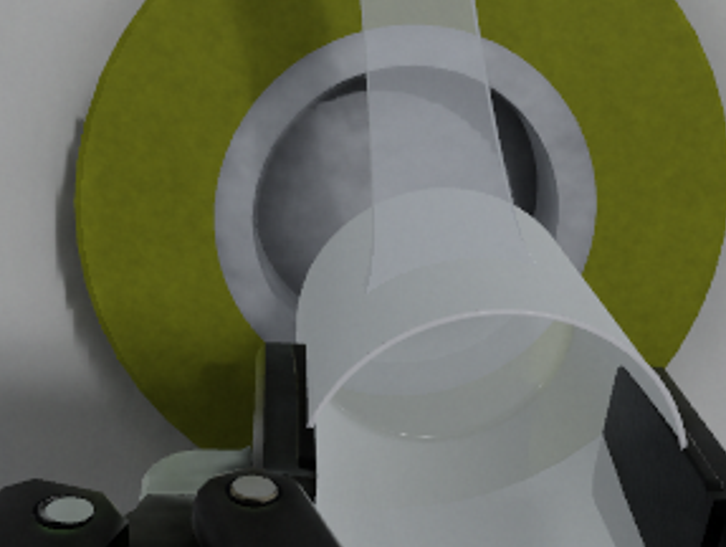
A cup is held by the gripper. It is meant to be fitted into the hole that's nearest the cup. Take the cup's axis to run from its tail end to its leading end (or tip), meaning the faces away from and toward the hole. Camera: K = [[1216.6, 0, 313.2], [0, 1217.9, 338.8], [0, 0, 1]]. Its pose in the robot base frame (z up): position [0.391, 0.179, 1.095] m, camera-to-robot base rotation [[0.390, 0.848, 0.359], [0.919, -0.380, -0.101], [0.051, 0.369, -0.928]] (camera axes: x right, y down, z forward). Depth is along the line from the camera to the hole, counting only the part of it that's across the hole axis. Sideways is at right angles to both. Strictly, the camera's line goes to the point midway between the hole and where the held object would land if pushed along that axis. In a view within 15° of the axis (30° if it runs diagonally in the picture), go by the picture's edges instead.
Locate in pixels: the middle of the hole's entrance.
(406, 221)
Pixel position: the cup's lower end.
(435, 318)
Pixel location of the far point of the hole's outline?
(460, 350)
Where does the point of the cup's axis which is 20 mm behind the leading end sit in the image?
(454, 379)
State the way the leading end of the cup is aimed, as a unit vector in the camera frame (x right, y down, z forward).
[-0.04, -0.43, 0.90]
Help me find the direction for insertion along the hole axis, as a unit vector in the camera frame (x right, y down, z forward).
[-0.05, -0.37, 0.93]
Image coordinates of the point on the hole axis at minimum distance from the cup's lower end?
(416, 243)
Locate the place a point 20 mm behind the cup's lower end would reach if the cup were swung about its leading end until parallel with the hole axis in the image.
(456, 369)
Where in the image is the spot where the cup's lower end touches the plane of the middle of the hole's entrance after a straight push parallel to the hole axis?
(425, 292)
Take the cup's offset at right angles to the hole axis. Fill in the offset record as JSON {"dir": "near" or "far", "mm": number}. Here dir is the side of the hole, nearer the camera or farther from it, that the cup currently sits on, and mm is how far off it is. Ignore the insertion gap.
{"dir": "far", "mm": 12.5}
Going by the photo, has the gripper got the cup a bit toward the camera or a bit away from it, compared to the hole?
A bit away from the camera, 12.5 mm.
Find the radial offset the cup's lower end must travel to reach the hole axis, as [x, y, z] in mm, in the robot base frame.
[-12.5, 1.6, 0.0]
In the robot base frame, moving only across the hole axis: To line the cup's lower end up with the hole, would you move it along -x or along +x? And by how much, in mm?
12.5 mm -x
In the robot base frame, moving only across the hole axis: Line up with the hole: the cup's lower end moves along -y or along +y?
+y
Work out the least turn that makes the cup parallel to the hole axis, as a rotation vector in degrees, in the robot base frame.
[-2, -4, 0]
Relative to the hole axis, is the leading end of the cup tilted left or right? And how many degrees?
2° right
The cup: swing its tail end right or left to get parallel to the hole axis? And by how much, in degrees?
2° right
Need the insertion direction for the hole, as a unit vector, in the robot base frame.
[0.00, 0.00, -1.00]
